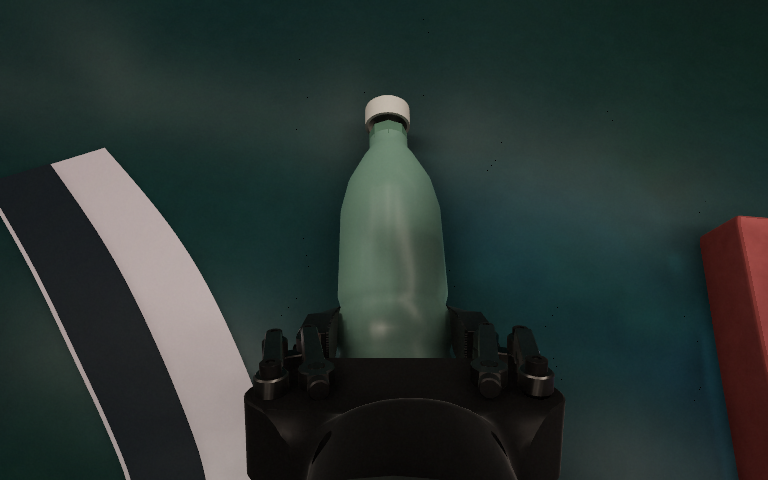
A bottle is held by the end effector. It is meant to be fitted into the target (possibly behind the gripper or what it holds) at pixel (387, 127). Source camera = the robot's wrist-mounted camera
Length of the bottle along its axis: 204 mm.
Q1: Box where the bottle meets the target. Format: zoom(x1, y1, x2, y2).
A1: zoom(310, 100, 470, 260)
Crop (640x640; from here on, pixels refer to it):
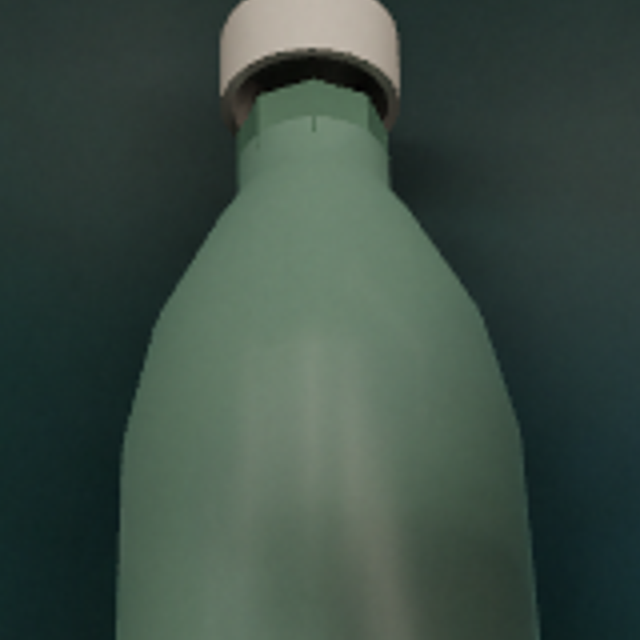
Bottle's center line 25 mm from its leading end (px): [315, 251]
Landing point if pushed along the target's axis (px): [312, 109]
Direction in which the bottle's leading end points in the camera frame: [-0.02, -0.89, 0.46]
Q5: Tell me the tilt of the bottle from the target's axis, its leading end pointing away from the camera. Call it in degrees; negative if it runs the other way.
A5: 4.6
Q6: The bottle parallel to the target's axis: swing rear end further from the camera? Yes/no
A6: Yes
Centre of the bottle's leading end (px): [312, 132]
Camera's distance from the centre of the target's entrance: 29.6 cm
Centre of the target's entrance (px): [310, 108]
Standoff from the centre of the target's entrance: 4.7 mm
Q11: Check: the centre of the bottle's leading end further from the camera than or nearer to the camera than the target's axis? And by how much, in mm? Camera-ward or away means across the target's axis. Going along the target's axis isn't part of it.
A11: 0.4 mm further
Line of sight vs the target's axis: 52.1°
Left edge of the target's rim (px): [231, 109]
